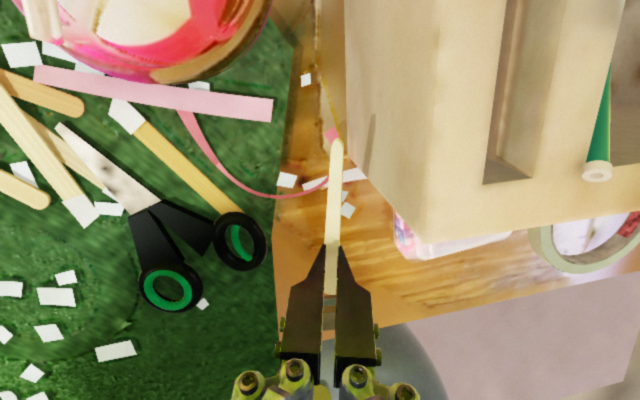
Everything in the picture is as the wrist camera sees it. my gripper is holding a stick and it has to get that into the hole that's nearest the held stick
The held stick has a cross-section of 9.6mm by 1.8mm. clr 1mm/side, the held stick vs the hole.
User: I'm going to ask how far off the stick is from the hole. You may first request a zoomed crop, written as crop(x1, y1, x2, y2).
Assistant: crop(290, 240, 390, 340)
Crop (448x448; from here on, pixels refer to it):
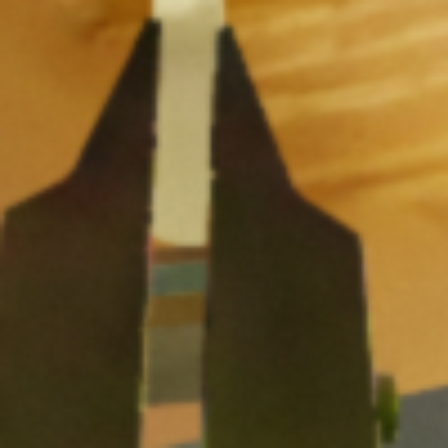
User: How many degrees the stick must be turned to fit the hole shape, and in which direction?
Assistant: 19° counterclockwise
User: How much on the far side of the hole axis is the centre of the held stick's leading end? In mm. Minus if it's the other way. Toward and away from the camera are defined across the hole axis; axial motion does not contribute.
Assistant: 2.4
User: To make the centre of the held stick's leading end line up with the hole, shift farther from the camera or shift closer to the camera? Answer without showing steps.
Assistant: closer
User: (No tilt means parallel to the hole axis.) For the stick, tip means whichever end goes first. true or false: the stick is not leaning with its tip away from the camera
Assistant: true
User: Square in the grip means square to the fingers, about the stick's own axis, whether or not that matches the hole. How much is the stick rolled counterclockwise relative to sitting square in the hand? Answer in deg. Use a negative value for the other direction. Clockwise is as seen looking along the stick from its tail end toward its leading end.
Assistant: -10
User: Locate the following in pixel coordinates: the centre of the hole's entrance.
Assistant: (172, 279)
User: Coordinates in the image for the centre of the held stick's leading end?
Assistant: (174, 238)
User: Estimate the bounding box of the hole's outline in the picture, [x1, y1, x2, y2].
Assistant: [128, 262, 217, 296]
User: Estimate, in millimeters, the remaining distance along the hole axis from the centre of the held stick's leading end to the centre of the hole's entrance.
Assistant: 7.7 mm
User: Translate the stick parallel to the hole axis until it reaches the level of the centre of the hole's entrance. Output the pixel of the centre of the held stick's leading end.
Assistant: (172, 261)
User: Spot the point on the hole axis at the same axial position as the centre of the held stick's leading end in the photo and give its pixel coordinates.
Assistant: (175, 256)
